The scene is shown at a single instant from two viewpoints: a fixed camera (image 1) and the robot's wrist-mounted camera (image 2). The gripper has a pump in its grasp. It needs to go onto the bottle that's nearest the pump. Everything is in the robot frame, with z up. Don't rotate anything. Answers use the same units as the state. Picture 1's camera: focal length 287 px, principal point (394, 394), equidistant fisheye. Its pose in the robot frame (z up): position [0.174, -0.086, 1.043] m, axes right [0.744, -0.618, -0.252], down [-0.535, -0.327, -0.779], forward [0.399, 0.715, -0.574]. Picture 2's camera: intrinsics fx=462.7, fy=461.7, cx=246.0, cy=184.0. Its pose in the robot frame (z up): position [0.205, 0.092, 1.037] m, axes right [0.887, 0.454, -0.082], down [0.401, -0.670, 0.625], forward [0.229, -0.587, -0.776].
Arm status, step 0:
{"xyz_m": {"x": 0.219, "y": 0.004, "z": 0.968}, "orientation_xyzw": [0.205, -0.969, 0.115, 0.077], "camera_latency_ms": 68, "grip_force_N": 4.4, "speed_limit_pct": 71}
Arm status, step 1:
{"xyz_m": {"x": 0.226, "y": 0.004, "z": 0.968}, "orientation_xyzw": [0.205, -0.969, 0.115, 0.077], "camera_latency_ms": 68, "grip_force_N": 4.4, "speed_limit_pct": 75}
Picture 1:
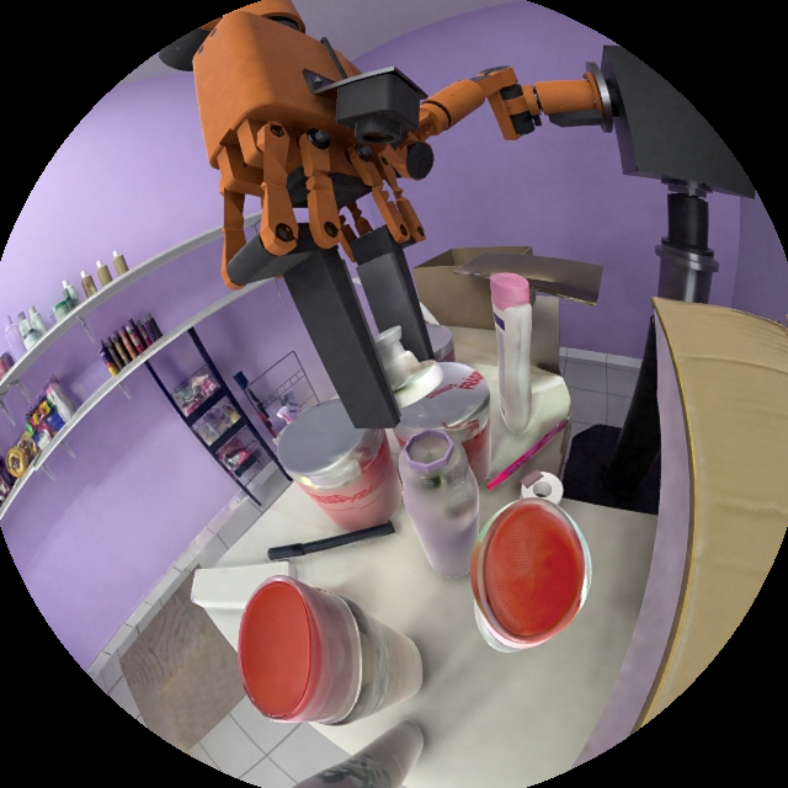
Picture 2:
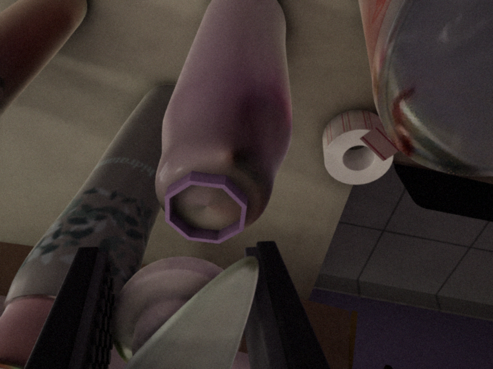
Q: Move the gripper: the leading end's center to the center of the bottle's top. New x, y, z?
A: {"x": 0.226, "y": 0.004, "z": 0.932}
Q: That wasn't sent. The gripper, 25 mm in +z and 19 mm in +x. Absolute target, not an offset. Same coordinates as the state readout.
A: {"x": 0.245, "y": 0.004, "z": 0.993}
